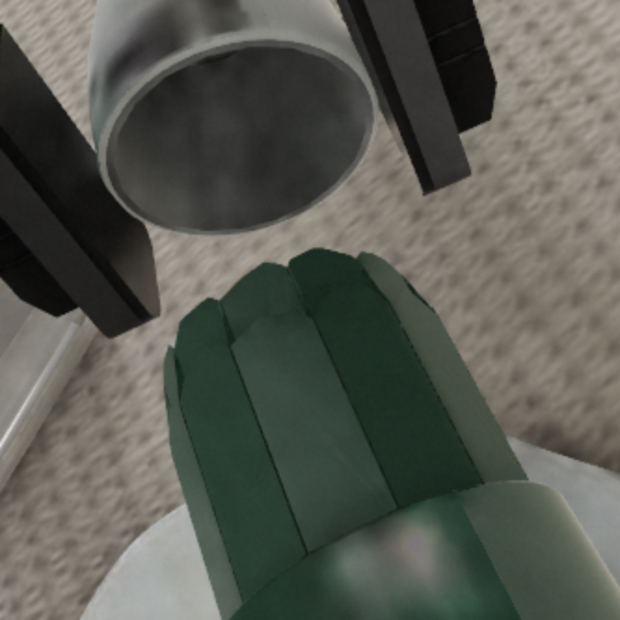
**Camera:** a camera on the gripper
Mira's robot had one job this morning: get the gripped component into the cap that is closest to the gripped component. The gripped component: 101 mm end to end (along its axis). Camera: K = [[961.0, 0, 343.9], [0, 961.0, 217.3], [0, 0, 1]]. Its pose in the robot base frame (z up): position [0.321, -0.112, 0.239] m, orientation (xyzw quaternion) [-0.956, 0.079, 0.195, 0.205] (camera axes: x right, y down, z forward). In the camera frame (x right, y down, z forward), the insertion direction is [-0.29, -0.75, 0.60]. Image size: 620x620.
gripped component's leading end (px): (287, 331)
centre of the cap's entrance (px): (244, 146)
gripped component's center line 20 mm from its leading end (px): (350, 481)
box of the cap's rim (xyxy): [116, 46, 365, 229]
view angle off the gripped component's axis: 58.0 degrees
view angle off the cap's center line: 47.2 degrees
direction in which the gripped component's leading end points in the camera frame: [-0.37, -0.71, 0.60]
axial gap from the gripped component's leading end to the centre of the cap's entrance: 3.0 cm
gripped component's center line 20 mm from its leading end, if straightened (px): (335, 488)
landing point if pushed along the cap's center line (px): (231, 152)
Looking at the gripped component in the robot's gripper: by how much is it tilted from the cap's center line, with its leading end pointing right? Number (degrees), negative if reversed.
-4.9
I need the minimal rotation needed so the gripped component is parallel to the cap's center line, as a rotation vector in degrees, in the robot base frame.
[-1, -1, -5]
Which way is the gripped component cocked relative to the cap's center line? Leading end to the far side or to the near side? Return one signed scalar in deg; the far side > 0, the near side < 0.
0.4
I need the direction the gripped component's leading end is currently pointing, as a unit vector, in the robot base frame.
[-0.37, 0.92, -0.09]
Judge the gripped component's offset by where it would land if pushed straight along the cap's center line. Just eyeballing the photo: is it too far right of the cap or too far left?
It's too far left.
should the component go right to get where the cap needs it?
yes
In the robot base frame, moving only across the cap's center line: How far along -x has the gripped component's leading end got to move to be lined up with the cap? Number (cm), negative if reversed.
-0.2
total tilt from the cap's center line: 4.9 degrees
